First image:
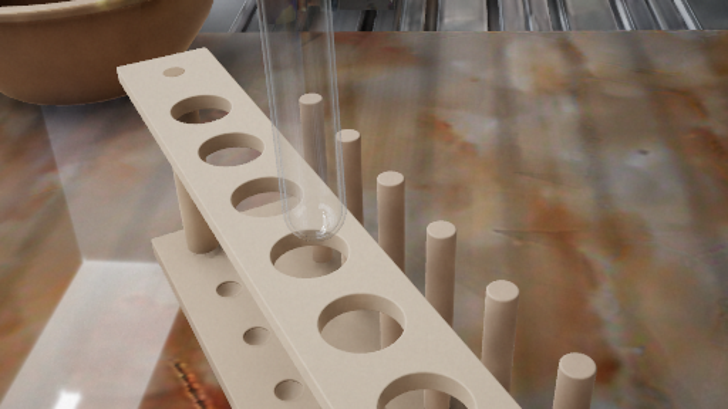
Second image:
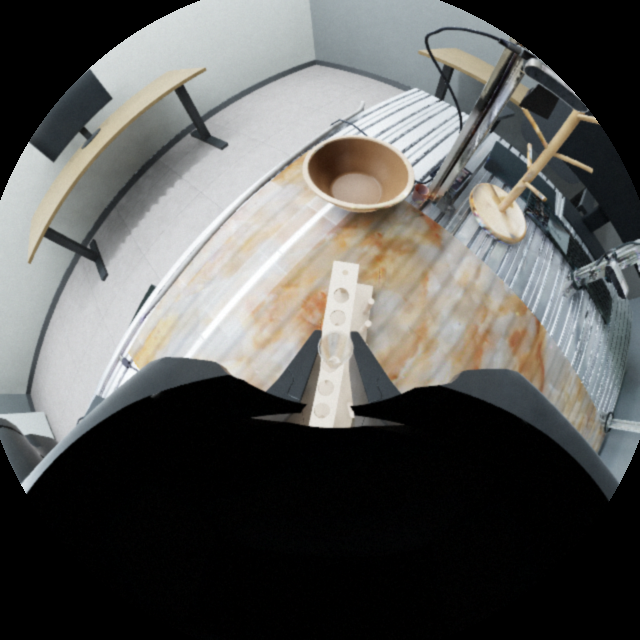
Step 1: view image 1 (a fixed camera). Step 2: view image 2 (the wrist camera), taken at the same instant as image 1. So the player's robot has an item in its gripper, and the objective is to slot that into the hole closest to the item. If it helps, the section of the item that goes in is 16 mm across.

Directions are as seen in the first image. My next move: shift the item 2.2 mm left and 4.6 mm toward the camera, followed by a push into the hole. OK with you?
No. Tilt the item's rear end 3° toward the camera, pivoting on its leading end. Then make that move, and slide it straight in.
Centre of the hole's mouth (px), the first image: [309, 252]
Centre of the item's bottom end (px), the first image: [317, 236]
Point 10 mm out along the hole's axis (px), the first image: [307, 220]
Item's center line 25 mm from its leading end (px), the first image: [308, 149]
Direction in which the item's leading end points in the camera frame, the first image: [0.05, 0.85, 0.53]
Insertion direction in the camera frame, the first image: [0.03, 0.82, 0.57]
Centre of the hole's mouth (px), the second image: [330, 364]
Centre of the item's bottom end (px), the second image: [333, 362]
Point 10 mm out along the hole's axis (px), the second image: [330, 365]
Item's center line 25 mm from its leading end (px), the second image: [333, 361]
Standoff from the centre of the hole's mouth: 1.5 mm
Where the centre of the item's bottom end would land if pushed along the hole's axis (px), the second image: [333, 362]
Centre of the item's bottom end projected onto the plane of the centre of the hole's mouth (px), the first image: [317, 240]
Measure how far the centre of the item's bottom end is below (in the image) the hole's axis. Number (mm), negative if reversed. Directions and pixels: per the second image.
-2.8
